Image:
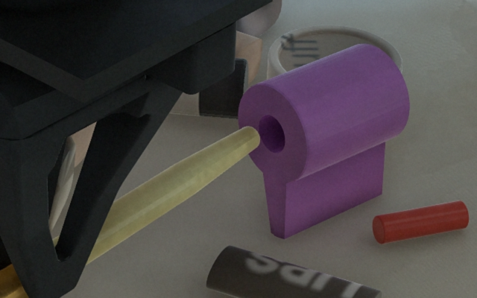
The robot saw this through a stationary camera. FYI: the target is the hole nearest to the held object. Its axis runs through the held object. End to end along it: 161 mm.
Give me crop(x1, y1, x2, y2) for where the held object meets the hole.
crop(160, 40, 350, 230)
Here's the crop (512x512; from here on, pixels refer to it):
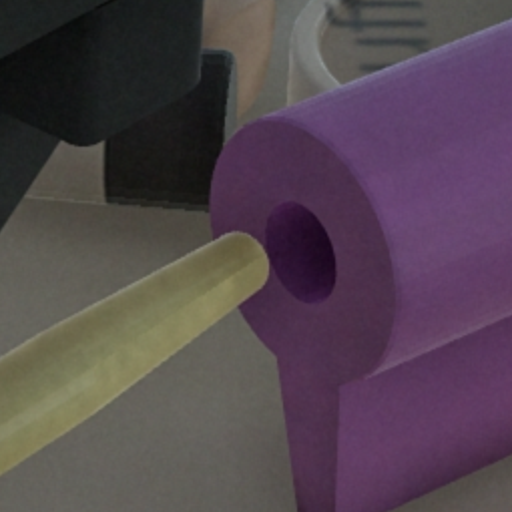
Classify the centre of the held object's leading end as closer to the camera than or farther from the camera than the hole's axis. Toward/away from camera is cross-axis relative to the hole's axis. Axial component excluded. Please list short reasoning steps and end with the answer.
Leading end at (249, 257), hole at (300, 252)
Gap along the axis ≈ 8.9 mm
Pushed straight in, it lands at (308, 233)
Its miss has a component of 14.4 px closer to the camera
Scale that way ≈ 5.26 px/mm
Offset = 14.4 / 5.26 = 2.7 mm
So: Closer
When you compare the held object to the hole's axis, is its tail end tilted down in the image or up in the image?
Down
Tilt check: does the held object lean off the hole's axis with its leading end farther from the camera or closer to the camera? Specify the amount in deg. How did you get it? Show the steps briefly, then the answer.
If it were straight, the held object would be seen about 54° from end-on
It's seen about 48° from end-on
Its tail end leans 54 - 48 = 6° closer to the camera, so its leading end points farther from the camera
So: 6° farther
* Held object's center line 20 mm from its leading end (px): (136, 331)
